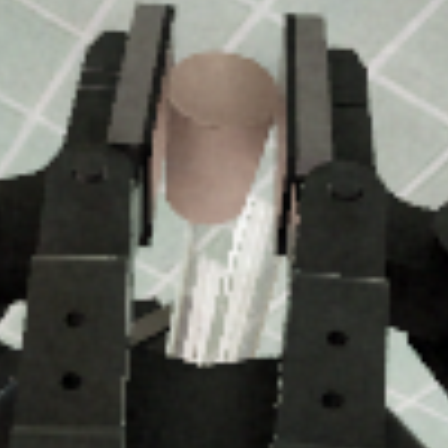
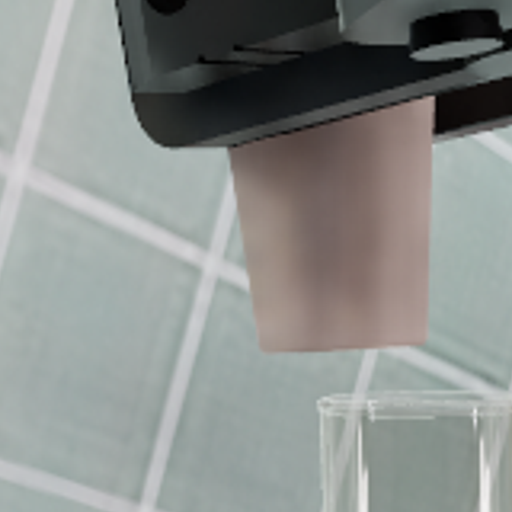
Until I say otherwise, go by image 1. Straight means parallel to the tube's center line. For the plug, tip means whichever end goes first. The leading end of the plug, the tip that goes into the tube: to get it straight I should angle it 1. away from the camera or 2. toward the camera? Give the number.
1
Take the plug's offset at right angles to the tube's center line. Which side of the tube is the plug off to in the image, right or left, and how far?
Left, 7.0 mm
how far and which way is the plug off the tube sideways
7.0 mm left
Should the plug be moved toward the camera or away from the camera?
toward the camera
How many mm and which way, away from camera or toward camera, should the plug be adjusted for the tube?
2.8 mm toward the camera.
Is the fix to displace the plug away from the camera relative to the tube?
No
